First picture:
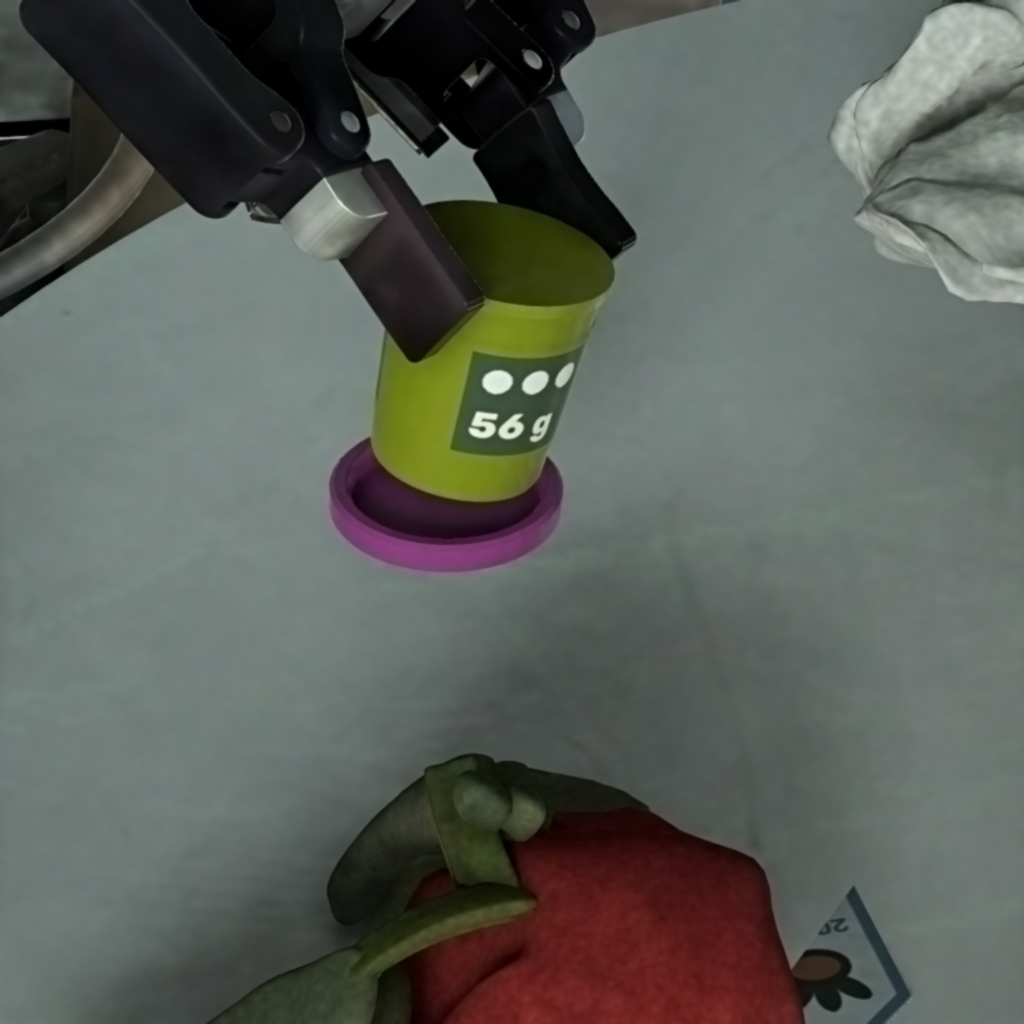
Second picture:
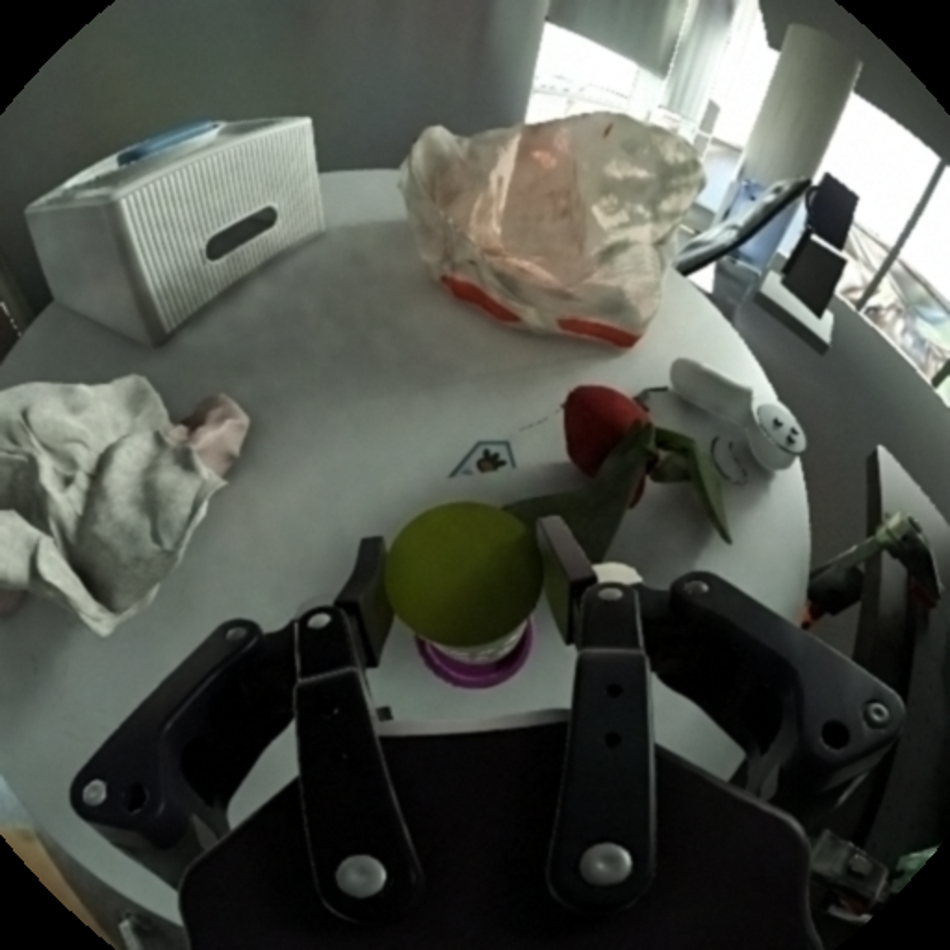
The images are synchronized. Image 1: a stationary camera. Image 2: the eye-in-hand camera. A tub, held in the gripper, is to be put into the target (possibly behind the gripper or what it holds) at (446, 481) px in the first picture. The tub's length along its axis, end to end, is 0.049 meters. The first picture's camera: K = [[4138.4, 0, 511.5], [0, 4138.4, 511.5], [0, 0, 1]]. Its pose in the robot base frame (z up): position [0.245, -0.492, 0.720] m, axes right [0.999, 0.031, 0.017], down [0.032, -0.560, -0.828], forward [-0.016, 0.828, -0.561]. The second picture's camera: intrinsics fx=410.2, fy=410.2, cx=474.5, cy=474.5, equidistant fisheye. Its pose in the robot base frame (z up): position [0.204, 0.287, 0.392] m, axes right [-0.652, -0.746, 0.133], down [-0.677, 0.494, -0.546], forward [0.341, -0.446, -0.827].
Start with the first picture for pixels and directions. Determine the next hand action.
Swing the tub's top 10.4° to the left and 4.3° nearer to the camera, pivoting on its bottom. Shift the tub 2 mm to the left and 1 mm further from the camera. Then slide it straight in.
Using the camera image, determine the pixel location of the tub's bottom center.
[454, 458]
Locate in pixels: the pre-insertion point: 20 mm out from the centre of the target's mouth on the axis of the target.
[447, 403]
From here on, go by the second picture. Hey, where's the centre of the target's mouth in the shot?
[475, 628]
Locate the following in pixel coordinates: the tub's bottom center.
[476, 619]
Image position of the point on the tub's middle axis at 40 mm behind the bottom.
[471, 580]
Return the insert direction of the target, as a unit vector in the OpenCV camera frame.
[-0.13, 0.55, 0.83]
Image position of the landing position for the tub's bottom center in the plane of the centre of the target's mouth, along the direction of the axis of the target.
[474, 623]
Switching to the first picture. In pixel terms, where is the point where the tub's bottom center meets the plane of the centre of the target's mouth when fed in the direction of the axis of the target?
[454, 484]
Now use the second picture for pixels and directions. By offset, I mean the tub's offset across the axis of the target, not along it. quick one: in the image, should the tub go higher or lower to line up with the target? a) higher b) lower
b
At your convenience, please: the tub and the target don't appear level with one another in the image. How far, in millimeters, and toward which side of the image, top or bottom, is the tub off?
Toward the top, 2 mm
